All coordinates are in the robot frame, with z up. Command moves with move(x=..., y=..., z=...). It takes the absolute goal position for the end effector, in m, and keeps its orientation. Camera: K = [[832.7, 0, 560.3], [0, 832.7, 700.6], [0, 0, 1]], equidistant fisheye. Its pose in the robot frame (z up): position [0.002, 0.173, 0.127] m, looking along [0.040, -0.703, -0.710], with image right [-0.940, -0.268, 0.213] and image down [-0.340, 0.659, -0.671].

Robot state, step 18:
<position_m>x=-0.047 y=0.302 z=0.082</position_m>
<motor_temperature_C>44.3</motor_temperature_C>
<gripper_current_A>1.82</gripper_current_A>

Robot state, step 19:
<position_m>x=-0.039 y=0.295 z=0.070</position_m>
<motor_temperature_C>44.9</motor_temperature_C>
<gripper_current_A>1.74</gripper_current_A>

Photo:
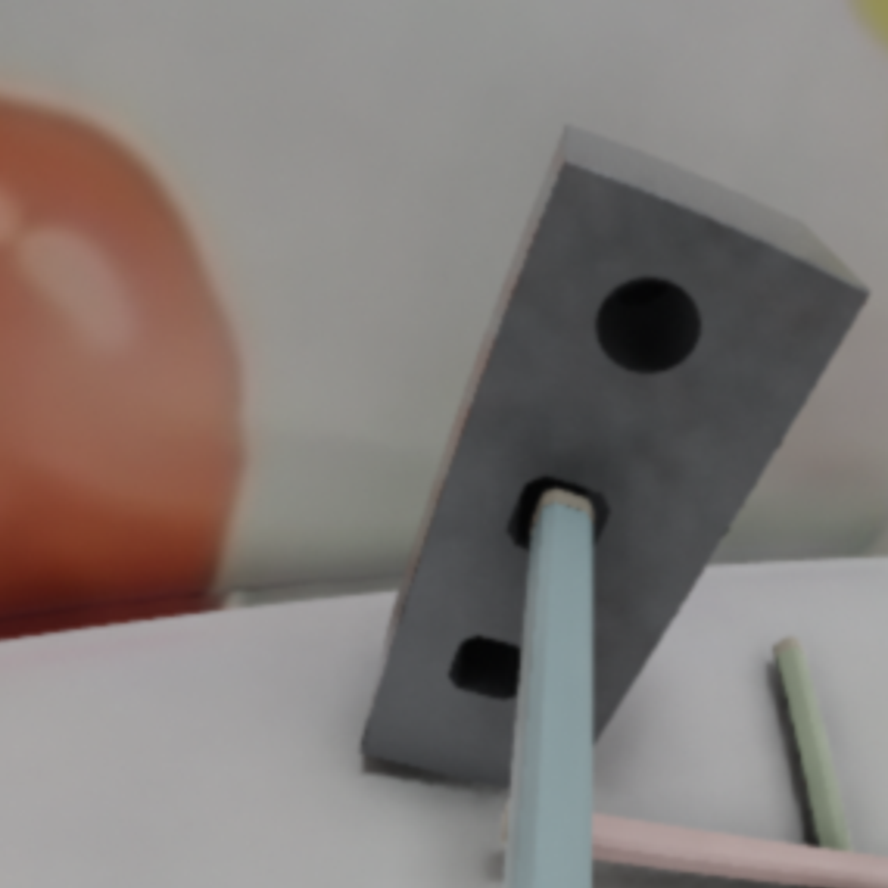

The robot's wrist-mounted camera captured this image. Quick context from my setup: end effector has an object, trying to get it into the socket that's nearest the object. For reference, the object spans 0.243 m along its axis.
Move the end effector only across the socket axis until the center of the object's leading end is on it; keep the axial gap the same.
move(x=-0.039, y=0.295, z=0.065)
